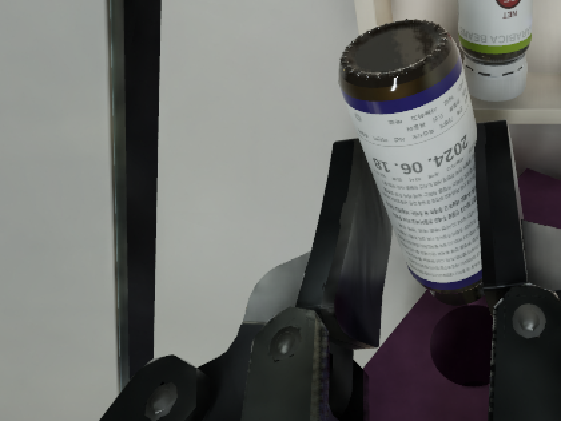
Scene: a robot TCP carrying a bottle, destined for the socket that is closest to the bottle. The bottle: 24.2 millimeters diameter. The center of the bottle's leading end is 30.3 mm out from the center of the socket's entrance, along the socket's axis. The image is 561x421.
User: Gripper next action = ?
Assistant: Tilt the bottle's rear end 8° right and 4° away from the camera, pivoting on its leading end. Move the bottle 2.3 mm right and 1.0 mm away from the camera. Then guide it straight in.
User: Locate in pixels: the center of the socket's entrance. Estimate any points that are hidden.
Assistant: (473, 342)
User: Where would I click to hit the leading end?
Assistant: (461, 273)
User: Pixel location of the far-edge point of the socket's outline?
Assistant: (471, 305)
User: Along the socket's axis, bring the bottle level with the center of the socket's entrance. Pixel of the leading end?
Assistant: (465, 346)
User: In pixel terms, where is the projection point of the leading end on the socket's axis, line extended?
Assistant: (469, 269)
